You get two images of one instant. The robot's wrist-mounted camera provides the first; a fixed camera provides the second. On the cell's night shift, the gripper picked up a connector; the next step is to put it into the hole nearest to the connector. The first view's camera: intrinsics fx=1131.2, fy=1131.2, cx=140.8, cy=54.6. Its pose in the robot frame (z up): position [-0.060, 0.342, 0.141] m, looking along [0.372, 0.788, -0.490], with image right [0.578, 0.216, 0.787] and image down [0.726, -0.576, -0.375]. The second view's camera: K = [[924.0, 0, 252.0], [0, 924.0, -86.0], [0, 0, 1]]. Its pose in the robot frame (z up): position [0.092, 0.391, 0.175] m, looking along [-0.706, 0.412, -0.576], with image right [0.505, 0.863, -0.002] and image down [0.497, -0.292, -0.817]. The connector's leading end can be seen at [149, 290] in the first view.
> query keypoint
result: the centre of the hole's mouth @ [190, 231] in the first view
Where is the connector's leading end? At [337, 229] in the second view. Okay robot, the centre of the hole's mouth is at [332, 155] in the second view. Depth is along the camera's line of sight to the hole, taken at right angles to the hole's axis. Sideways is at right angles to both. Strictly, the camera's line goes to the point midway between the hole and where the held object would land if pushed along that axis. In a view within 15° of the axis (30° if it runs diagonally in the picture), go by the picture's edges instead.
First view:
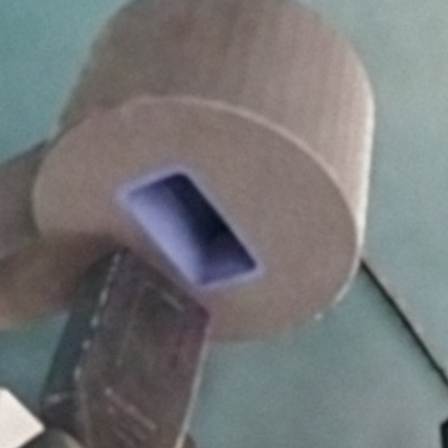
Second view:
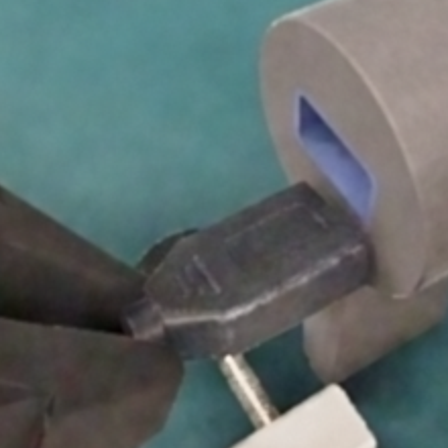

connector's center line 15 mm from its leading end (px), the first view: [122, 377]
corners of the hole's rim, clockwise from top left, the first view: [118, 194], [183, 169], [262, 268], [197, 289]
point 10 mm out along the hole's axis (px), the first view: [176, 287]
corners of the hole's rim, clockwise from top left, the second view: [299, 91], [372, 177], [366, 223], [297, 136]
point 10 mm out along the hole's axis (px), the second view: [276, 182]
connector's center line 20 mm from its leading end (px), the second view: [222, 289]
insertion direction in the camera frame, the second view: [0.86, -0.29, 0.41]
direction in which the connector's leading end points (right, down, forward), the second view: [0.87, -0.30, 0.40]
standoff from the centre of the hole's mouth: 2 mm
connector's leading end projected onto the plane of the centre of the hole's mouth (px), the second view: [348, 223]
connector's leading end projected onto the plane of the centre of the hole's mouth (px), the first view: [152, 279]
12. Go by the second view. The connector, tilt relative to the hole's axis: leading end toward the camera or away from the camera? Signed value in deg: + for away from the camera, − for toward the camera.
-1
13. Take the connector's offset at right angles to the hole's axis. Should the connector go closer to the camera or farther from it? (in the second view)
Closer
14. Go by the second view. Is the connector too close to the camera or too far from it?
Too far
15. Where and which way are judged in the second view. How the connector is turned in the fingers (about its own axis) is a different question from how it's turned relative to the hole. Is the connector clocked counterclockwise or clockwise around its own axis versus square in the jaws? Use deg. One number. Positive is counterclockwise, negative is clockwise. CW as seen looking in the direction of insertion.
+7
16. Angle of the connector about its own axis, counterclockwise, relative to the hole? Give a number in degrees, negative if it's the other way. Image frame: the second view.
+13
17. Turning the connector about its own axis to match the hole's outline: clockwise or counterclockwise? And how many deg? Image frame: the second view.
13° clockwise
